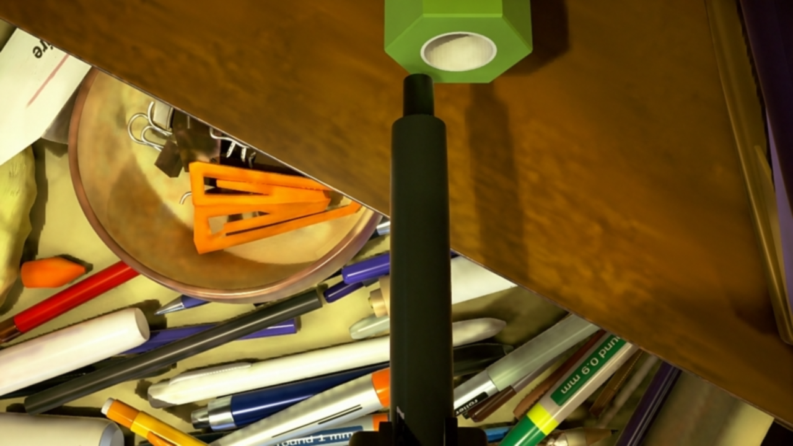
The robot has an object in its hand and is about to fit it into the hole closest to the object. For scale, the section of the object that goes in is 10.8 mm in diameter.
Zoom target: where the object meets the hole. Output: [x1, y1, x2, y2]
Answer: [290, 0, 600, 310]
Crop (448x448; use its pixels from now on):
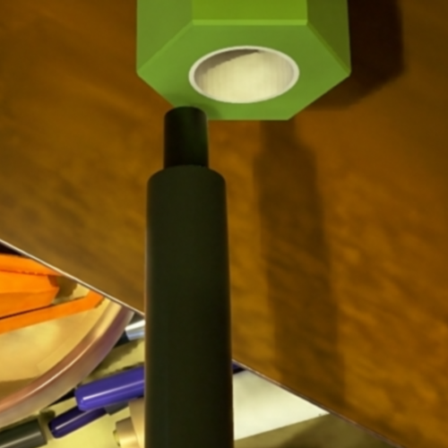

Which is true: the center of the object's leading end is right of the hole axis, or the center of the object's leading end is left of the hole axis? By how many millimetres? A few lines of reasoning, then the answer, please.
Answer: Leading end at (185, 116), hole at (243, 75)
Gap along the axis ≈ 3.2 mm
Pushed straight in, it lands at (185, 95)
Its miss has a component of 58.6 px left
Scale that way ≈ 7.59 px/mm
Offset = 58.6 / 7.59 = 7.7 mm
So: Left, 7.7 mm

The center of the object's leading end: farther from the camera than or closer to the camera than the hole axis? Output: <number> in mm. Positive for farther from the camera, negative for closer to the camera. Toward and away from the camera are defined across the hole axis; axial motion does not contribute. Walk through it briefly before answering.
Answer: Leading end at (185, 116), hole at (243, 75)
Gap along the axis ≈ 3.2 mm
Pushed straight in, it lands at (185, 95)
Its miss has a component of 18.2 px farther from the camera
Scale that way ≈ 3.86 px/mm
Offset = 18.2 / 3.86 = 4.7 mm
So: 4.7

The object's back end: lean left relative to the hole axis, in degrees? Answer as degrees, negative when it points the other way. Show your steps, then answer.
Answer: Leading end at (185, 116)
30 mm back along its center line: (187, 326)
If it were straight, that would be at (187, 329)
The difference has a component of 1.1 px right
At about 8.02 px/mm, that's 1.1 / 8.02 = 0.1 mm
Its back end leans asin(0.1 / 30) = 0° that way
So: 0

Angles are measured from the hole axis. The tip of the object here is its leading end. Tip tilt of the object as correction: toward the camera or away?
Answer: As correction, the tip should be tilted 2° toward the camera.

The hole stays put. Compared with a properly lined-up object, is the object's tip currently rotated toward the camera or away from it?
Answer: The tip is rotated 2° away from the camera.

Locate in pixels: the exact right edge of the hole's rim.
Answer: (294, 74)

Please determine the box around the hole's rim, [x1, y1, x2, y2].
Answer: [194, 48, 293, 100]

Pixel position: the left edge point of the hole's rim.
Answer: (193, 76)

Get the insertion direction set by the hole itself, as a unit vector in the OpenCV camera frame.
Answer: [0.00, -0.94, 0.33]

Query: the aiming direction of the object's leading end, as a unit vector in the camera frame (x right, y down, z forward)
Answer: [0.00, -0.93, 0.37]

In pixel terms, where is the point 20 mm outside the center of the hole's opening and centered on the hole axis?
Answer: (247, 216)
